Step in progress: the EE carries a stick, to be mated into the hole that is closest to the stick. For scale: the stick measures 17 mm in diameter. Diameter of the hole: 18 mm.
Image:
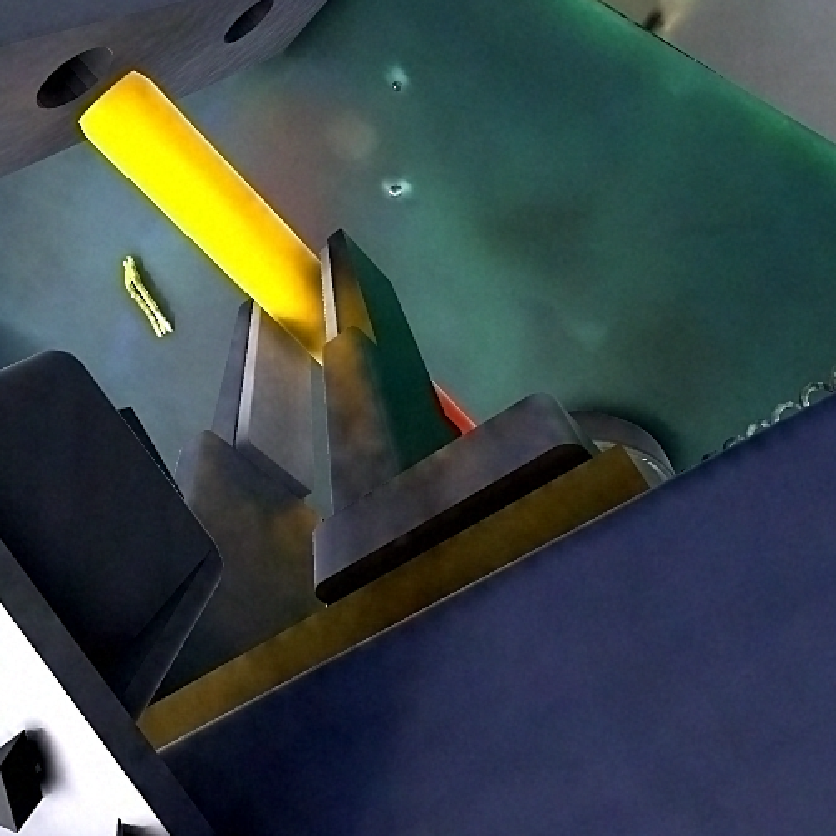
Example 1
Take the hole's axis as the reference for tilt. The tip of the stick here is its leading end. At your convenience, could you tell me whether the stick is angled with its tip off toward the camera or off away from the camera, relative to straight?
Toward

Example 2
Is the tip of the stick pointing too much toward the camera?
Yes

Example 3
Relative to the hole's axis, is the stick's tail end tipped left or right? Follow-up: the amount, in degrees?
right, 4 degrees
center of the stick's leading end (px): [106, 96]
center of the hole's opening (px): [75, 78]
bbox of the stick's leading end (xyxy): [76, 69, 136, 123]
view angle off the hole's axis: 69 degrees

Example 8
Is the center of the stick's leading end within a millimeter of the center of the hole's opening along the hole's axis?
no
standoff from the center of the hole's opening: 6.4 mm
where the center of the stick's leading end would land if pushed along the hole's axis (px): [85, 71]
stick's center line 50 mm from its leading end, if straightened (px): [268, 285]
